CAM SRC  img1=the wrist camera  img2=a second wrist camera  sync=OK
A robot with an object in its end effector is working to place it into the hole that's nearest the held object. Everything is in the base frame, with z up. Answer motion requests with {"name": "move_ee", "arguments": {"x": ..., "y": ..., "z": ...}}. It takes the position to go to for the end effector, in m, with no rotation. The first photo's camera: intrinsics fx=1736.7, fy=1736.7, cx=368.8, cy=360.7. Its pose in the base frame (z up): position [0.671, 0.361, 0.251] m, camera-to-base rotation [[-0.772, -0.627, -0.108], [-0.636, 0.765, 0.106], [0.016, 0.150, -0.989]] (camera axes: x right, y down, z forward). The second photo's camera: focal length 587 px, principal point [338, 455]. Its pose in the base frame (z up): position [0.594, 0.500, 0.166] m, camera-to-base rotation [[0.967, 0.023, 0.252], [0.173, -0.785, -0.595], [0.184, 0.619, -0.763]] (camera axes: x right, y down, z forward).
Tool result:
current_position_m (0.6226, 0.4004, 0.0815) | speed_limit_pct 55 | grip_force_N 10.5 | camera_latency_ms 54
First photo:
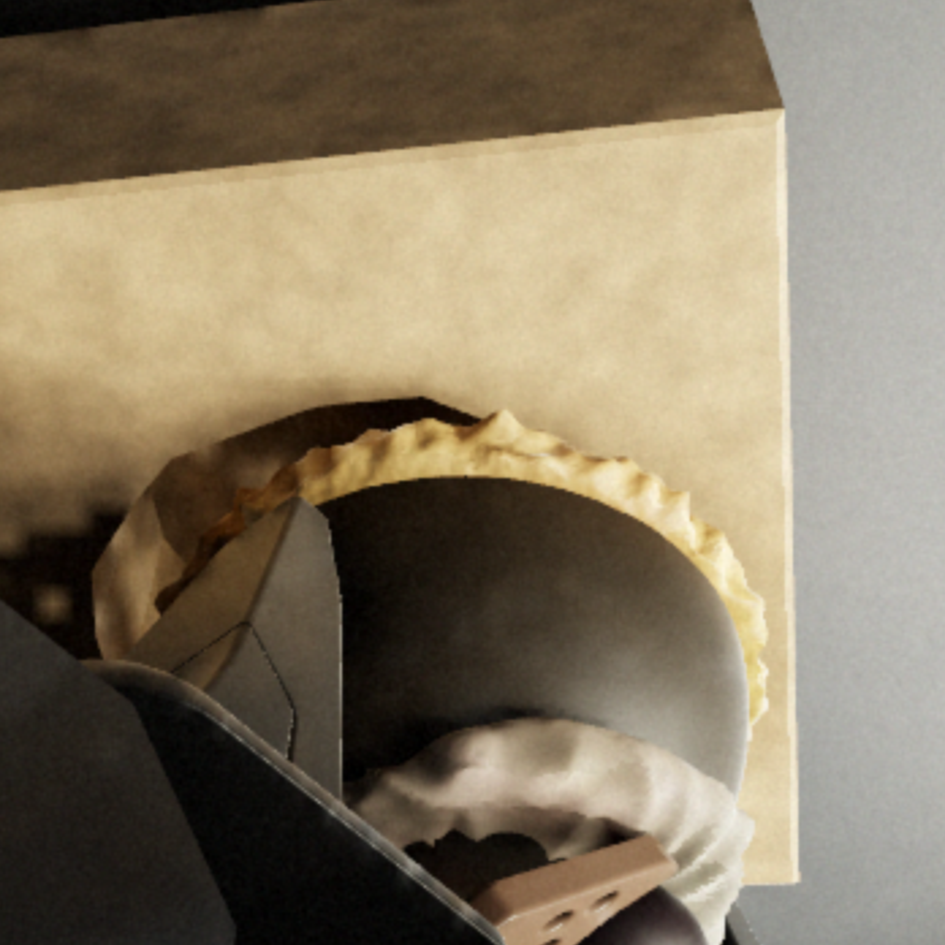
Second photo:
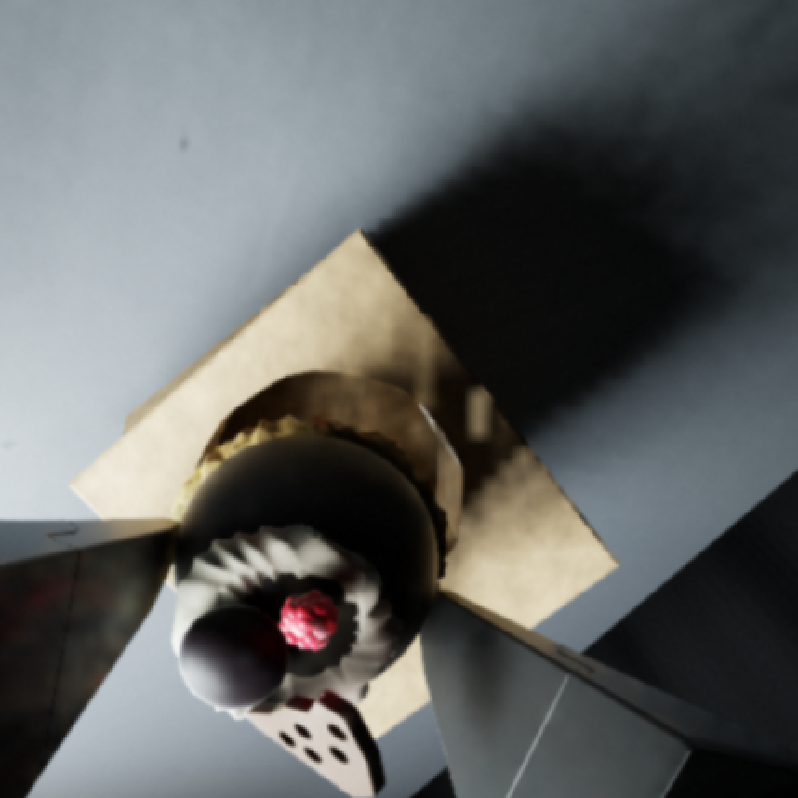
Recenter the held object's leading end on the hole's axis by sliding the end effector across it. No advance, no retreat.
{"name": "move_ee", "arguments": {"x": 0.6268, "y": 0.4085, "z": 0.0791}}
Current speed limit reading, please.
55%
